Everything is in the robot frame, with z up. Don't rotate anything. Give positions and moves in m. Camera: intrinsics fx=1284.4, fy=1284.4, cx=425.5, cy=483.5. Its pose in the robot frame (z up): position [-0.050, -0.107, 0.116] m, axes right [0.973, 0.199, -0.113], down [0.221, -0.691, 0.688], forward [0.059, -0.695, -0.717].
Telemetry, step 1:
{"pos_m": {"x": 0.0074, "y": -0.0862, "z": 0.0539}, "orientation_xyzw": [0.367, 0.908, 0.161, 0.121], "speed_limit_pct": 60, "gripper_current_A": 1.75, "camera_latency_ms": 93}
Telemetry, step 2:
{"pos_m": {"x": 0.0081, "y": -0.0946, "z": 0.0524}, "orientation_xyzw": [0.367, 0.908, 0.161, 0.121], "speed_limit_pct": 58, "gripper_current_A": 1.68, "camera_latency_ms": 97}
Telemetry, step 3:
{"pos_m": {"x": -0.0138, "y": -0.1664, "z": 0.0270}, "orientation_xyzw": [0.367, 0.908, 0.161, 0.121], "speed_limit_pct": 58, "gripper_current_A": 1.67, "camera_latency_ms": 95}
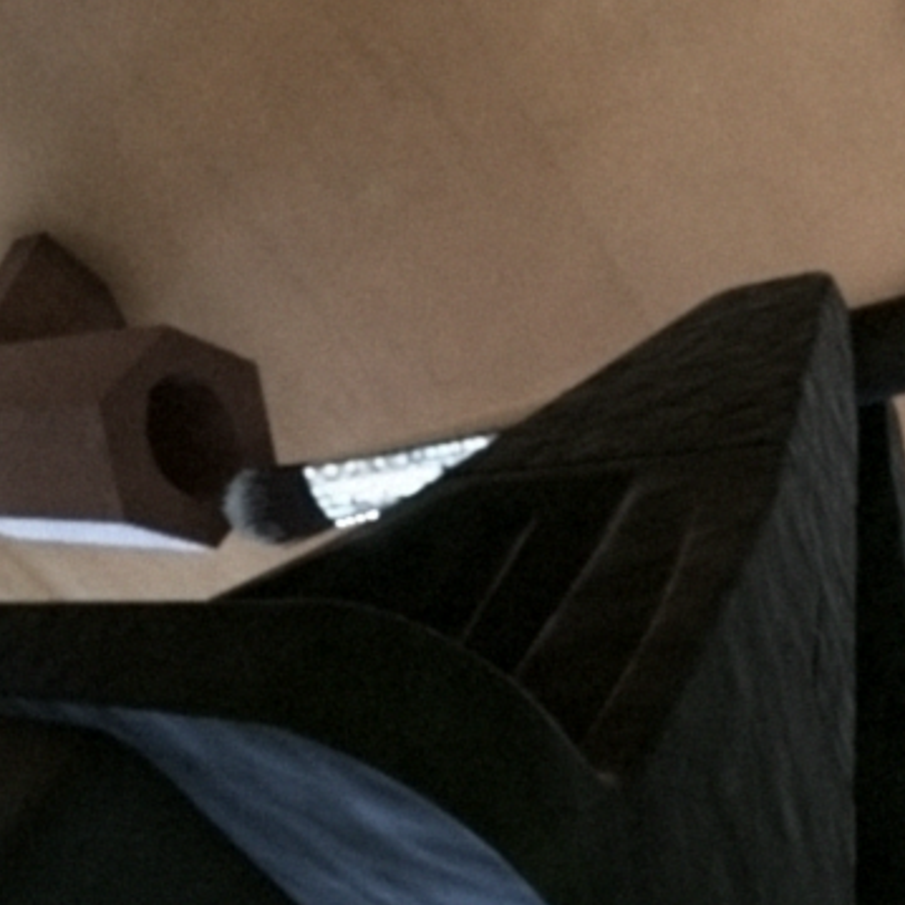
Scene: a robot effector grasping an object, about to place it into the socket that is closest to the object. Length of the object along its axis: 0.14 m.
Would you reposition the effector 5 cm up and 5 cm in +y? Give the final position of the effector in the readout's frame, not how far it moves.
{"x": -0.0138, "y": -0.1164, "z": 0.0770}
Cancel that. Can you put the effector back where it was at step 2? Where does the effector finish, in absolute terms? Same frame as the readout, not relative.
{"x": 0.0081, "y": -0.0946, "z": 0.0524}
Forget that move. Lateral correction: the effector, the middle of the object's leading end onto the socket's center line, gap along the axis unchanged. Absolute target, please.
{"x": -0.0177, "y": -0.1590, "z": 0.0223}
